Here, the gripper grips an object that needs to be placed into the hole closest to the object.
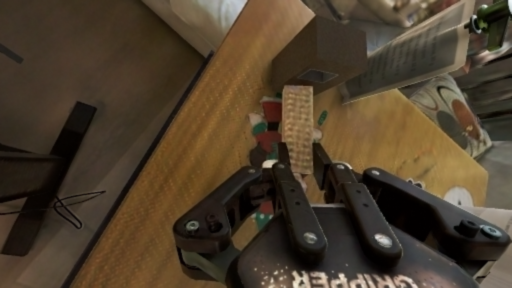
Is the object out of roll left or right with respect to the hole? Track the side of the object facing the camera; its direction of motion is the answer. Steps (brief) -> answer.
Across its leading end, its midline runs from (283, 88) to (310, 89)
Matched to the hole, that would run from (285, 86) to (308, 91)
So it's rolled about 23° left
So: Left
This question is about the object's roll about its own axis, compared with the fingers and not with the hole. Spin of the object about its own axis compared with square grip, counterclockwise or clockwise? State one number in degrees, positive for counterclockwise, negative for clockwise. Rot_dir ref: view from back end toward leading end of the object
-1
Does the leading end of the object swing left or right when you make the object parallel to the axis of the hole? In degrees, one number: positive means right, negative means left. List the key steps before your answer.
Leading end at (296, 89)
50 mm back along its center line: (297, 143)
If it were straight, that would be at (298, 144)
The difference has a component of 0.7 px left
At about 1.18 px/mm, that's 0.7 / 1.18 = 0.6 mm
Its back end leans asin(0.6 / 50) = 1° that way, so its leading end points right
So: -1
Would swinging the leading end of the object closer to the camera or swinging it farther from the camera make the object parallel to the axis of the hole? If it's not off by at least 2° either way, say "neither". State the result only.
Closer
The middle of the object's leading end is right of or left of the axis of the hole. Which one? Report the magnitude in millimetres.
Left, 17.8 mm
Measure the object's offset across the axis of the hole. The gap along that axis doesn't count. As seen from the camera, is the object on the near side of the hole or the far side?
far
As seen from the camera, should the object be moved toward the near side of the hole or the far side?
near
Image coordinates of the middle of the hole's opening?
(317, 76)
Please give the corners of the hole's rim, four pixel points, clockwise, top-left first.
(298, 77), (311, 69), (337, 74), (323, 82)
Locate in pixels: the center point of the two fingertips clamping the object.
(297, 152)
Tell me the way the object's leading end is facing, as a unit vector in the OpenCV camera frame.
[0.03, -0.98, 0.17]
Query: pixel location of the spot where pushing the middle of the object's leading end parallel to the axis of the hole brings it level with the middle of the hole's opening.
(296, 81)
